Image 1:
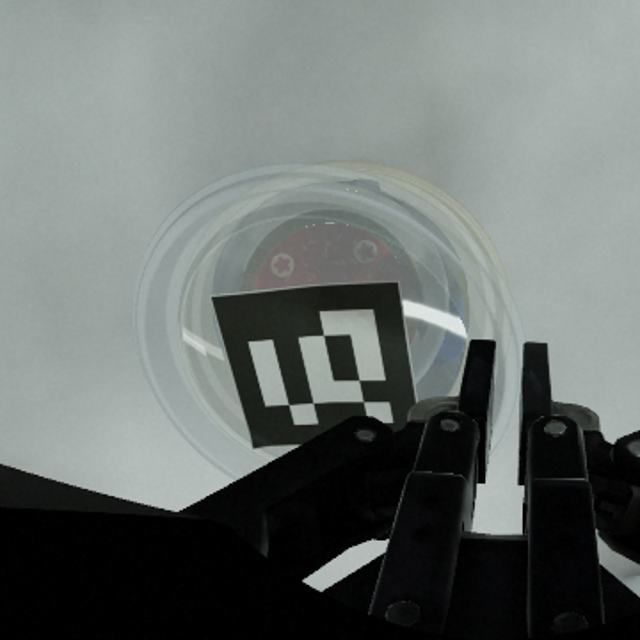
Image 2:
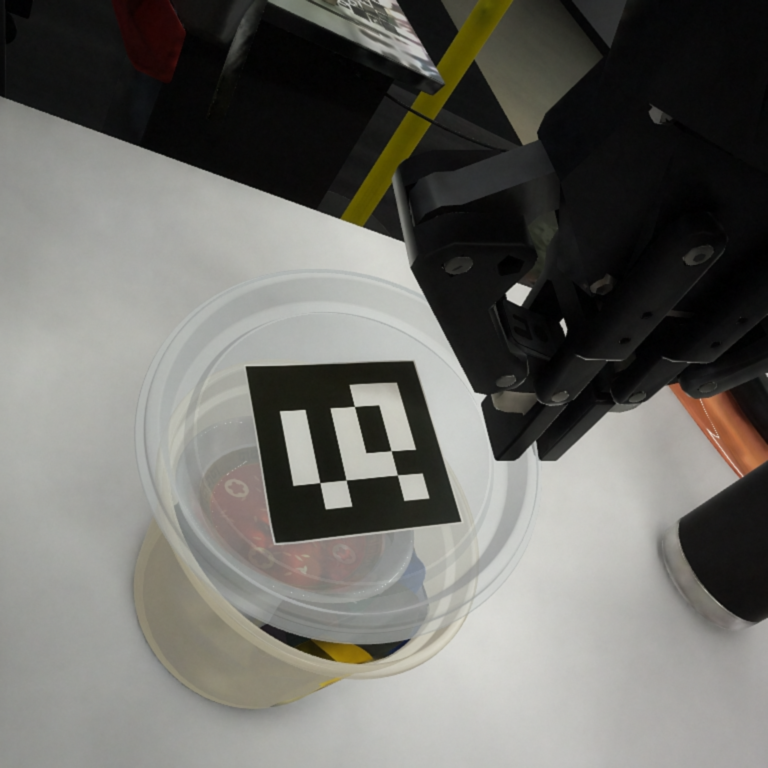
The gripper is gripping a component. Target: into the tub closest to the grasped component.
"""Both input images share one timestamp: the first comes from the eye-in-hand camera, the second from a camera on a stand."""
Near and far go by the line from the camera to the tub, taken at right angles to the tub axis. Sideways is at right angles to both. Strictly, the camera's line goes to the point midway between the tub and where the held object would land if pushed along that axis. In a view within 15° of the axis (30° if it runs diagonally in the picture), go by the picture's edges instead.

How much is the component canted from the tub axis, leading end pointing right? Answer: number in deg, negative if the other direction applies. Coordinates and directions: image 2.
6
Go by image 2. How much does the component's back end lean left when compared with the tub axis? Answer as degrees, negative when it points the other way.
6
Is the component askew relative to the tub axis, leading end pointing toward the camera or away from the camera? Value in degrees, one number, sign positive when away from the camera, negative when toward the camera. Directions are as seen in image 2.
17
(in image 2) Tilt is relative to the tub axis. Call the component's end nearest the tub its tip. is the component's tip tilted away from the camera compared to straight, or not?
yes
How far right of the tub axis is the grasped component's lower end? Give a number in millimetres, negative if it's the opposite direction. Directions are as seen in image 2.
-8.7
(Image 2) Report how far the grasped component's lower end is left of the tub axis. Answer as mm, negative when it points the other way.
8.7
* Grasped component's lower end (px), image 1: (323, 352)
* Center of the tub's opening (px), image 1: (346, 333)
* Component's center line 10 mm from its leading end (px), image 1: (315, 370)
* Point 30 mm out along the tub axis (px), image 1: (353, 370)
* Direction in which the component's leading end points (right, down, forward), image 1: [0.09, -0.39, 0.92]
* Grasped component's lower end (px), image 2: (347, 439)
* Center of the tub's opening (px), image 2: (336, 494)
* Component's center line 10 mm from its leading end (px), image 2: (355, 424)
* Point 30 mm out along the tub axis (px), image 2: (383, 443)
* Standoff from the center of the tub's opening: 23.7 mm
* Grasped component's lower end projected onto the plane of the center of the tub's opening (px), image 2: (311, 481)
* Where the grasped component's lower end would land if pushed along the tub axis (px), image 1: (321, 324)
